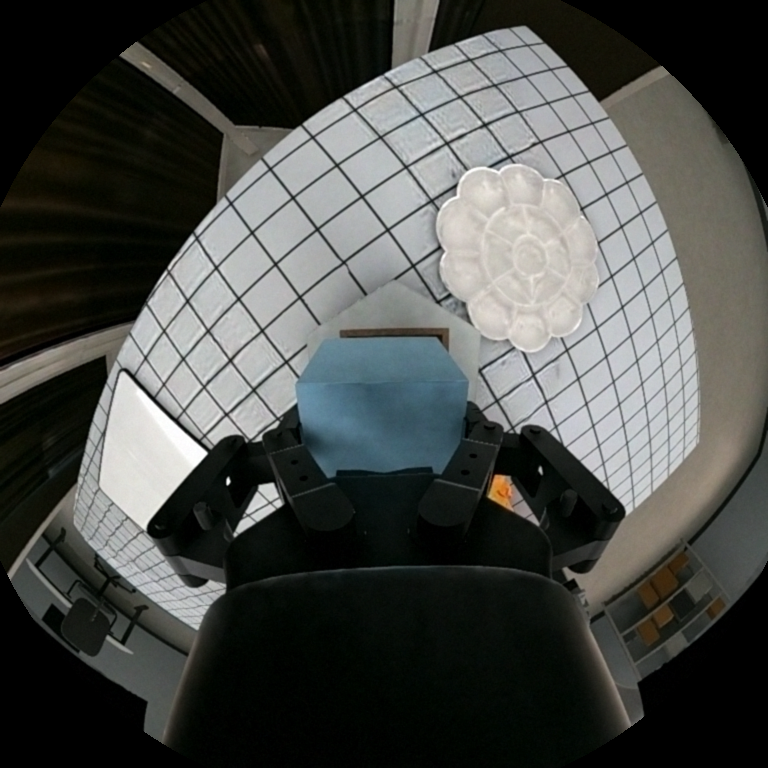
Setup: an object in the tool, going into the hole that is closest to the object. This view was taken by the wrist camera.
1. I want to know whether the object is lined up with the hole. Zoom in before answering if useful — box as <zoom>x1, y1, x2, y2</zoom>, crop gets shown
<zoom>240, 230, 500, 490</zoom>
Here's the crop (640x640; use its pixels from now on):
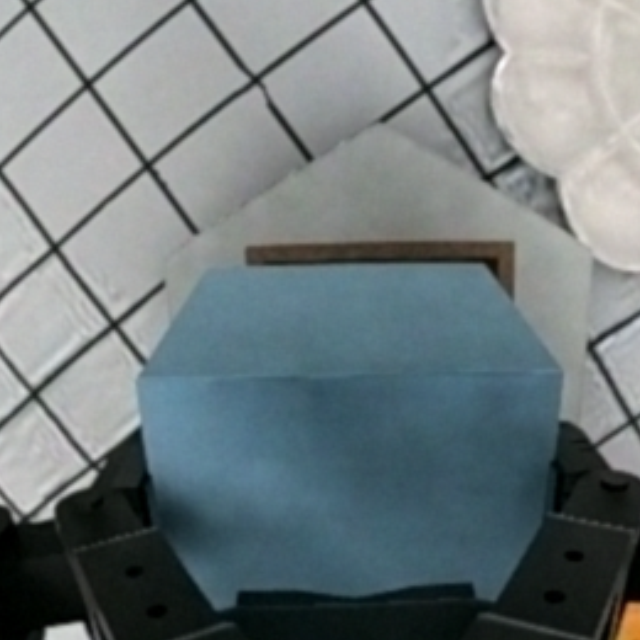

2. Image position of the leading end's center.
(347,390)

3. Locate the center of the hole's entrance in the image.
(382,371)

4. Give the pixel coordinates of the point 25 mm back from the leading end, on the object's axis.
(349,434)

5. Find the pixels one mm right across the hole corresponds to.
3.1

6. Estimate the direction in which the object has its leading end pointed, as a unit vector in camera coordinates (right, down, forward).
[-0.03, -0.40, 0.91]

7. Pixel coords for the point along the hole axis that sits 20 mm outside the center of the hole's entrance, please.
(385,393)

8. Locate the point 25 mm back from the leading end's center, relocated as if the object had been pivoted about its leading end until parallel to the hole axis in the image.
(348,427)

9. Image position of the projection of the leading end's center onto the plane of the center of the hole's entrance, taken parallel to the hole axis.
(347,350)

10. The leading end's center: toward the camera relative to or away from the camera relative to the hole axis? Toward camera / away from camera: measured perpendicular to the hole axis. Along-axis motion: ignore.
toward

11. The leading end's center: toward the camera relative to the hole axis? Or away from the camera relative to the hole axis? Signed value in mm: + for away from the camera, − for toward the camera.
-8

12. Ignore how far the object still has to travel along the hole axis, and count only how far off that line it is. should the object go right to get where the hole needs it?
yes

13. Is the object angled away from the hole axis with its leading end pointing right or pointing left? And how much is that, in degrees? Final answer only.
0 deg

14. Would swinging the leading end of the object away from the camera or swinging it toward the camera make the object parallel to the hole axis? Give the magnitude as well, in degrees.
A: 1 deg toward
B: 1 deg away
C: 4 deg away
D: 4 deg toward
C
